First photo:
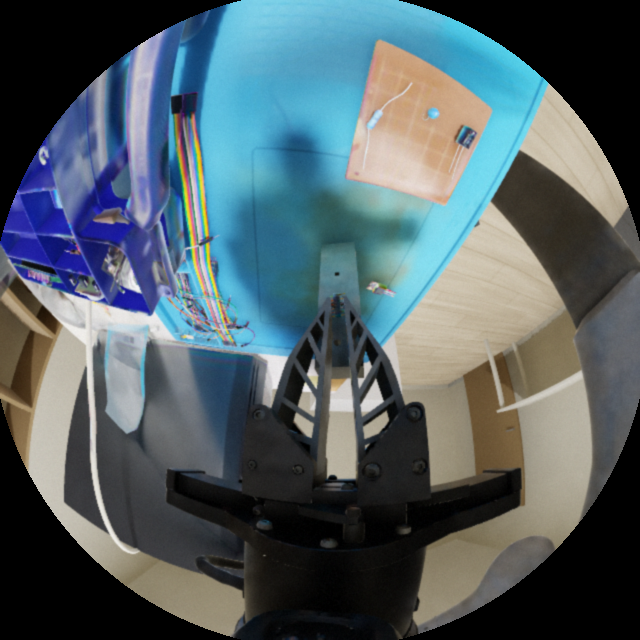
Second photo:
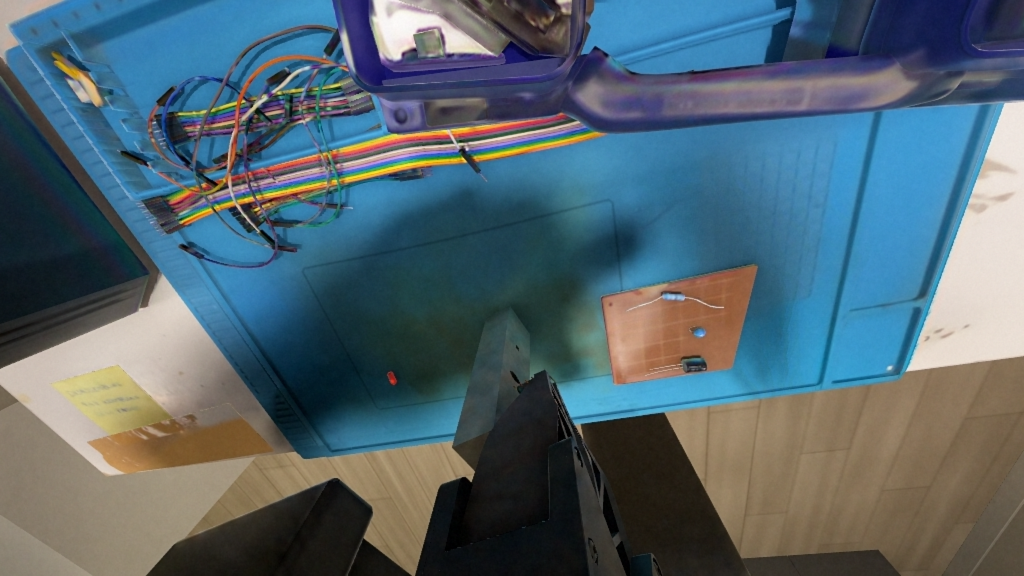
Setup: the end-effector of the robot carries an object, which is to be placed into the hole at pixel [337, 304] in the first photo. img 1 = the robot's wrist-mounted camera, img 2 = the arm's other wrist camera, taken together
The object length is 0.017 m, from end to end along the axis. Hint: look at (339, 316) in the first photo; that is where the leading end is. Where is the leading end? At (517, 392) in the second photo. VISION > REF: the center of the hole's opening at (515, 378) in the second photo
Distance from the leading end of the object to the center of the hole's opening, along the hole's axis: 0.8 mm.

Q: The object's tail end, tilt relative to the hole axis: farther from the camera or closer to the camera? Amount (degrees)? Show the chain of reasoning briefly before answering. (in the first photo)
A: If it were straight, the object would be seen about 34° from end-on
It's seen about 42° from end-on
Its tail end leans 42 - 34 = 8° farther from the camera, so its leading end points closer to the camera
Answer: farther, 8°
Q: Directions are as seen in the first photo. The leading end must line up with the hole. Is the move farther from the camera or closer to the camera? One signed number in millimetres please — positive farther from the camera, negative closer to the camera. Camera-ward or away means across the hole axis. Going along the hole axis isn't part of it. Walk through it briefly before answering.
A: The first photo: leading end at (339, 316), hole at (337, 304)
The second photo: leading end at (517, 392), hole at (515, 378)
Let g be the gap along the axis, d the offset away from the first photo's camera, and s the offset to the right in the first photo
s ≈ -0.2 mm
In the first photo it looks -6.8 mm out along the axis: 0.61 g + 0.8 d = -6.8
In the second photo it looks -1.8 mm out along the axis: 0.93 g + 0.27 d + 0.26 s = -1.8
Solving: g = 0.8 mm, d = -9.1 mm
Answer: 9.1
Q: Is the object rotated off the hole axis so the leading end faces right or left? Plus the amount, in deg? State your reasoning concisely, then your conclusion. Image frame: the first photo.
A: Leading end at (339, 316)
10 mm back along its center line: (338, 303)
If it were straight, that would be at (337, 306)
The difference has a component of 1.6 px right
At about 1.92 px/mm, that's 1.6 / 1.92 = 0.8 mm
Its tail end leans asin(0.8 / 10) = 5° that way, so its leading end points left
Answer: left, 5°
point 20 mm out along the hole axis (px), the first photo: (332, 281)
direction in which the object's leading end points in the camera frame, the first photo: [0.11, 0.65, 0.75]
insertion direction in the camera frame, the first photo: [0.18, 0.54, 0.82]
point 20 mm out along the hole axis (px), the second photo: (552, 360)
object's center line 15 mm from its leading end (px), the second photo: (546, 377)
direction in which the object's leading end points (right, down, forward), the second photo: [-0.87, 0.48, 0.11]
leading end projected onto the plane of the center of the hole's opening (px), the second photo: (516, 393)
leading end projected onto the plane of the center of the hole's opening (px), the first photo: (339, 317)
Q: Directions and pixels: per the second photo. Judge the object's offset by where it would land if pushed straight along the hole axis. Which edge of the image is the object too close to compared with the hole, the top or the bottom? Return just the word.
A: bottom
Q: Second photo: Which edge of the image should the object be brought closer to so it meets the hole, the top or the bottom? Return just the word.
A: top
